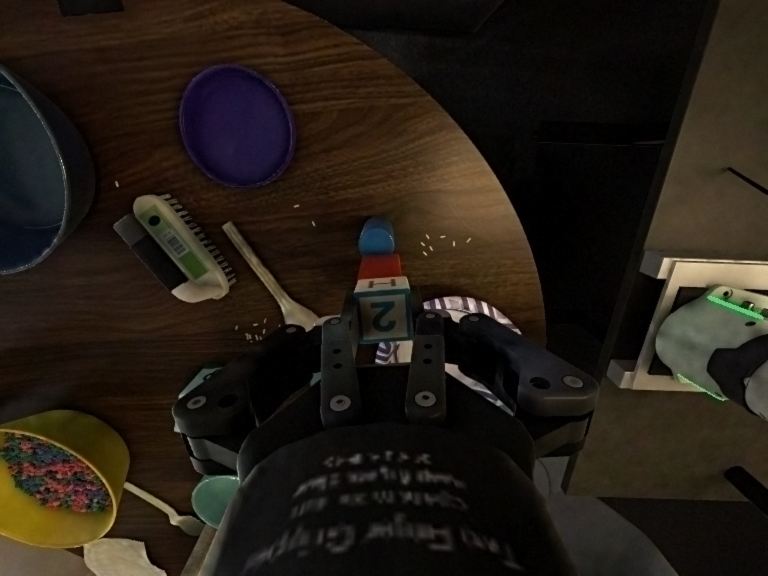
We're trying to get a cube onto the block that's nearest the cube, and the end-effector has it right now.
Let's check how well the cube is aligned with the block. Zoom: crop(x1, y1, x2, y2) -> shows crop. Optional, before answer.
crop(340, 230, 440, 330)
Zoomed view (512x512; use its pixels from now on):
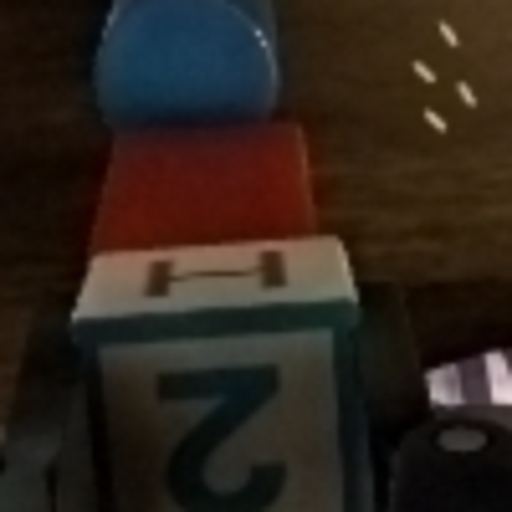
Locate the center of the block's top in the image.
(208, 355)
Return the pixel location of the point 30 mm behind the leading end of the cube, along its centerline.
(225, 445)
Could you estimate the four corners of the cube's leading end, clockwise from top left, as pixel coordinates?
(91, 252), (341, 233), (357, 469), (115, 487)
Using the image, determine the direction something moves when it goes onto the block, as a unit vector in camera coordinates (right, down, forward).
[0.00, -0.35, 0.94]
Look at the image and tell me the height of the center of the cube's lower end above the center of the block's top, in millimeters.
9.1 mm
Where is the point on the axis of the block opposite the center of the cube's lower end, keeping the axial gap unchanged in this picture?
(207, 383)
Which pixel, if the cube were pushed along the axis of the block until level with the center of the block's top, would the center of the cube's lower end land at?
(226, 335)
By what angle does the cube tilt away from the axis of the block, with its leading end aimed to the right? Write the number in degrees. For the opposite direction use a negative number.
0
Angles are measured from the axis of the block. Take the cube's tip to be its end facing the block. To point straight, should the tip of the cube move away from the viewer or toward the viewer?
toward
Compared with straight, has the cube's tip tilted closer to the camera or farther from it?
Farther from the camera.
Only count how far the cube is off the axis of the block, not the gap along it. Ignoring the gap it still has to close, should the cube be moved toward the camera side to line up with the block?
No
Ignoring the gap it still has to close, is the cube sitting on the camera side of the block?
Yes
